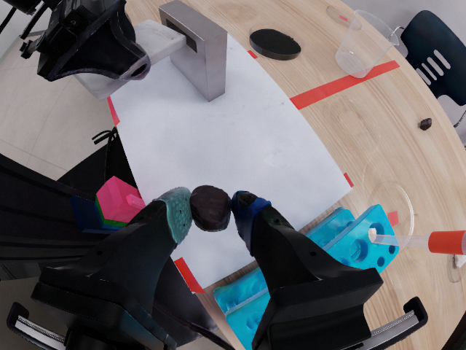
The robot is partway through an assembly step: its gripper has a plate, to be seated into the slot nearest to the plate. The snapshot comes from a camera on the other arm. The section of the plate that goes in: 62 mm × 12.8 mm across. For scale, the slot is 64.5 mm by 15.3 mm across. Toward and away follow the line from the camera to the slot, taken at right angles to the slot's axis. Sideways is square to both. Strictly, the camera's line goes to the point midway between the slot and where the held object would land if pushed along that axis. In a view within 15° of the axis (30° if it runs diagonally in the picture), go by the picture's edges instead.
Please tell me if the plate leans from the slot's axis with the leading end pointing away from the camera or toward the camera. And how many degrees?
away, 16.5°
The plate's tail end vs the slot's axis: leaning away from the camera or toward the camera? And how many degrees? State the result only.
toward, 16.5°
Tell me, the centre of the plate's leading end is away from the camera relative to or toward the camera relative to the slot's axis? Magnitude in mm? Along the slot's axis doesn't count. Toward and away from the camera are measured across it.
Hard to tell from this view: probably between 0.0 mm and 13.0 mm away. I'd look again from closer, or from another side.
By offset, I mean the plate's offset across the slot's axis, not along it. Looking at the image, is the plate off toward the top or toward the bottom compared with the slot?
It's off toward the top of the image.
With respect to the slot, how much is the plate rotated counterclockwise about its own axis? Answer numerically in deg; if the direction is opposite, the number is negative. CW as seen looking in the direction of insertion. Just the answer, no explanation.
-2.6
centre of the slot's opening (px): (180, 34)
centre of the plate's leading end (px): (167, 30)
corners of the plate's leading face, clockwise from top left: (150, 18), (187, 35), (187, 45), (150, 27)
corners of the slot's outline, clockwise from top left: (165, 17), (196, 41), (197, 53), (167, 28)
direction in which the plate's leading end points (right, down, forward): [0.60, -0.70, 0.39]
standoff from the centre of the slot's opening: 7.9 mm
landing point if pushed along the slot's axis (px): (173, 27)
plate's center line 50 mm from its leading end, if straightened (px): (125, 53)
